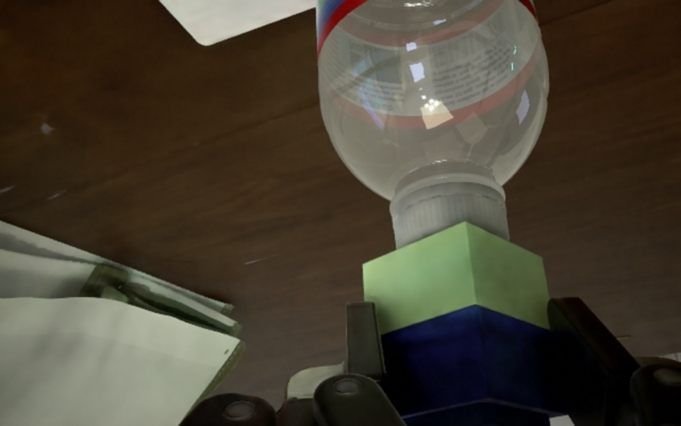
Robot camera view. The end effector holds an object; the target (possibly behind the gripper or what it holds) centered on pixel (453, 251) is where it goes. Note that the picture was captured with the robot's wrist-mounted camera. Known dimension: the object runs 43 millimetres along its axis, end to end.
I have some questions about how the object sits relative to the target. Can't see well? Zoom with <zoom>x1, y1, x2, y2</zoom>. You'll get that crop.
<zoom>270, 96, 600, 426</zoom>
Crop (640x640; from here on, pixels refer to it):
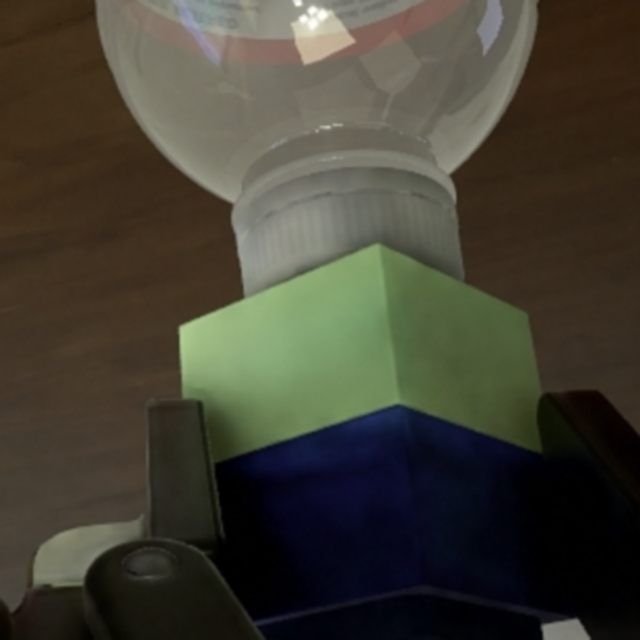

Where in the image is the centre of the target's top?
[355, 302]

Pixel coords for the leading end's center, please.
[352, 318]

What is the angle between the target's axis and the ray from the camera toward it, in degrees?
65.8 deg

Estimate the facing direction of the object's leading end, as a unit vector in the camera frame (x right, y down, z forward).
[-0.04, -0.89, 0.45]

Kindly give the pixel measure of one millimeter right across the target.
8.0

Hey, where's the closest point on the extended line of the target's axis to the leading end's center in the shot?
[356, 310]

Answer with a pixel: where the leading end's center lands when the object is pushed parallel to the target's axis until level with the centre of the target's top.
[351, 310]

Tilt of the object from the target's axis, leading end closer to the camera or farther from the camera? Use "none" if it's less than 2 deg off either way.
none

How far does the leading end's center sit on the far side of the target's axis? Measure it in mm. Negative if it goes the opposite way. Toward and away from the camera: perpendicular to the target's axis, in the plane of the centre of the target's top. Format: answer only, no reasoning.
2

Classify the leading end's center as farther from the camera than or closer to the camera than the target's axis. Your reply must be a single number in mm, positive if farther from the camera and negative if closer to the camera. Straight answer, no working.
2

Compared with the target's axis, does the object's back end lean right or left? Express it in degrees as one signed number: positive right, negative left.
-0.7

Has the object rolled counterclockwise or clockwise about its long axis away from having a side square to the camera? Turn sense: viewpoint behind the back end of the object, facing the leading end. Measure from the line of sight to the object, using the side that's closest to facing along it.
Counterclockwise

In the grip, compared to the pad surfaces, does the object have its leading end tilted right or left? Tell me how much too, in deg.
Left, 0.3 deg
